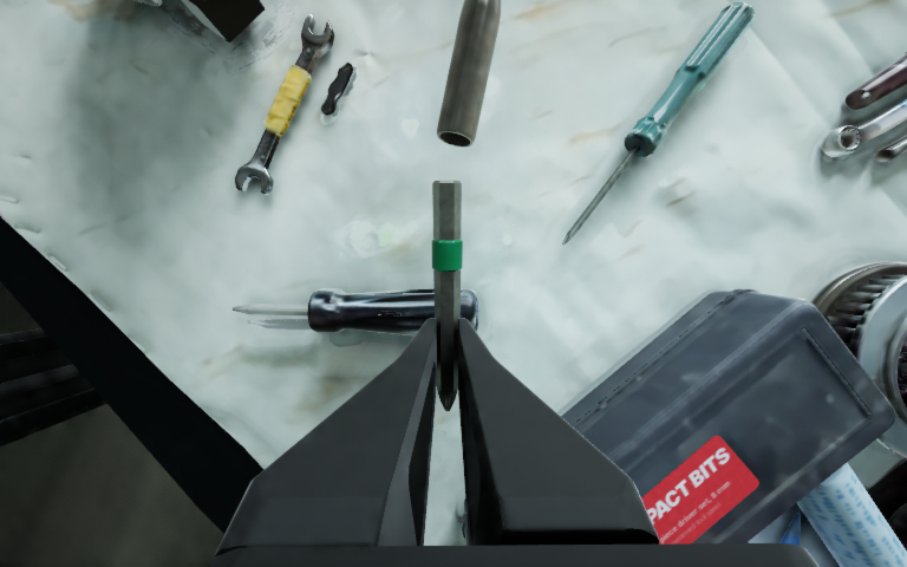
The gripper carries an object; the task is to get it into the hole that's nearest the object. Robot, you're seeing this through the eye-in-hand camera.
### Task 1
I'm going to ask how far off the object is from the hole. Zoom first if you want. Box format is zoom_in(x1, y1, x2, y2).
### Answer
zoom_in(370, 100, 560, 290)
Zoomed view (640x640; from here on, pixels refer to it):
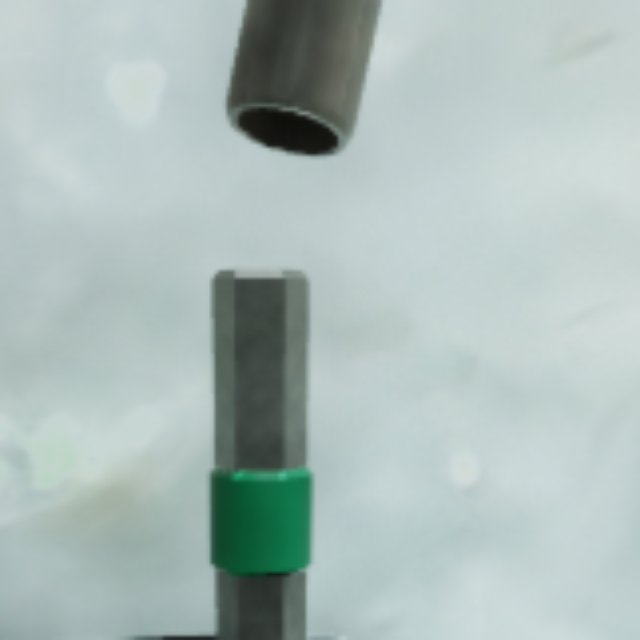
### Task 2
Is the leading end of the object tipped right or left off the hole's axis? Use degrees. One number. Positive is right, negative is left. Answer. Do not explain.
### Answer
-12
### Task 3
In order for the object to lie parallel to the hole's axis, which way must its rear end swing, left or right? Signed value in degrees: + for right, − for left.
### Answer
-12
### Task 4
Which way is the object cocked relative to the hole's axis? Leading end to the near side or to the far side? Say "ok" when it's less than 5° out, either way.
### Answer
near side
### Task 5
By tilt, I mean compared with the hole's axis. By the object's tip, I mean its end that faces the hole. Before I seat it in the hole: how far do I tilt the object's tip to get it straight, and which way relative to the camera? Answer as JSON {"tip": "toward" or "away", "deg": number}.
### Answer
{"tip": "away", "deg": 10}
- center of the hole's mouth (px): [287, 131]
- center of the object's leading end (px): [260, 270]
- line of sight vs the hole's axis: 70°
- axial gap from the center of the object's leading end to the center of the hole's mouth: 13.1 mm
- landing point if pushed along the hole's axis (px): [289, 131]
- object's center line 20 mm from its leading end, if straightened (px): [216, 479]
